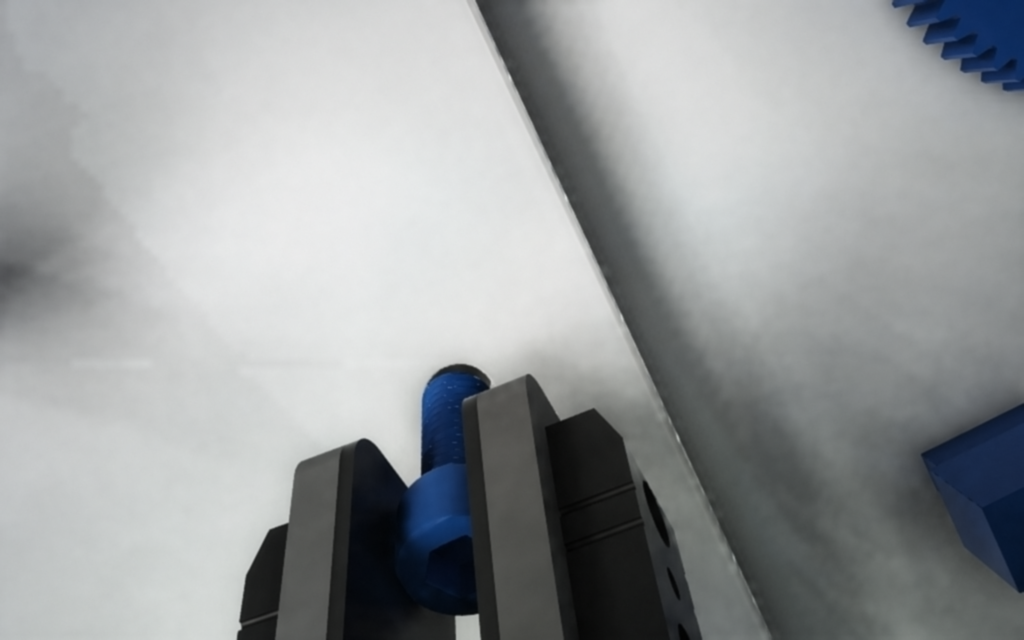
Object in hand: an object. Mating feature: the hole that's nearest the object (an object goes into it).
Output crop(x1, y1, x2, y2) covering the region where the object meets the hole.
crop(230, 190, 590, 550)
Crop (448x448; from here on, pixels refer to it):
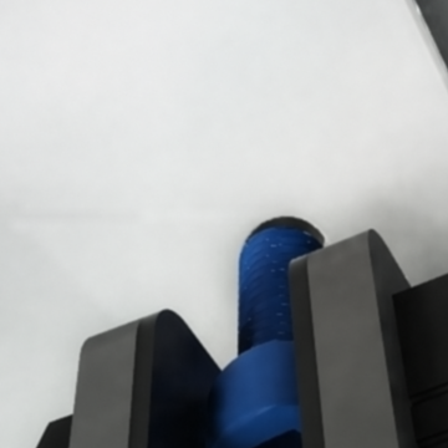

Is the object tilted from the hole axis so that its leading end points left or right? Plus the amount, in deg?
0°

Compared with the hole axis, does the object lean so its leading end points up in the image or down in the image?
up

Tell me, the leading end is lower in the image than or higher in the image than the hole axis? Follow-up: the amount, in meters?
higher, 0.003 m

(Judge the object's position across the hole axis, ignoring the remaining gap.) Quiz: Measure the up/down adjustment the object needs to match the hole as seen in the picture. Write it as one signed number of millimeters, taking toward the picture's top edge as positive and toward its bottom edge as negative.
-3 mm
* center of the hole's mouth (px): [286, 260]
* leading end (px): [283, 260]
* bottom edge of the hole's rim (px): [286, 304]
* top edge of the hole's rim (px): [286, 216]
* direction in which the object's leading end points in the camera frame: [-0.06, -0.51, 0.86]
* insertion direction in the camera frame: [-0.05, -0.17, 0.98]
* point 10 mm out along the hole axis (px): [287, 285]

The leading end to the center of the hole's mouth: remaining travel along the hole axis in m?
Can't tell exactly when looking along the axis: probably 0.010 to 0.026 m. A look from the side would settle it.
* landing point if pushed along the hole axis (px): [281, 230]
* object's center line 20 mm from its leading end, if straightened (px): [285, 320]
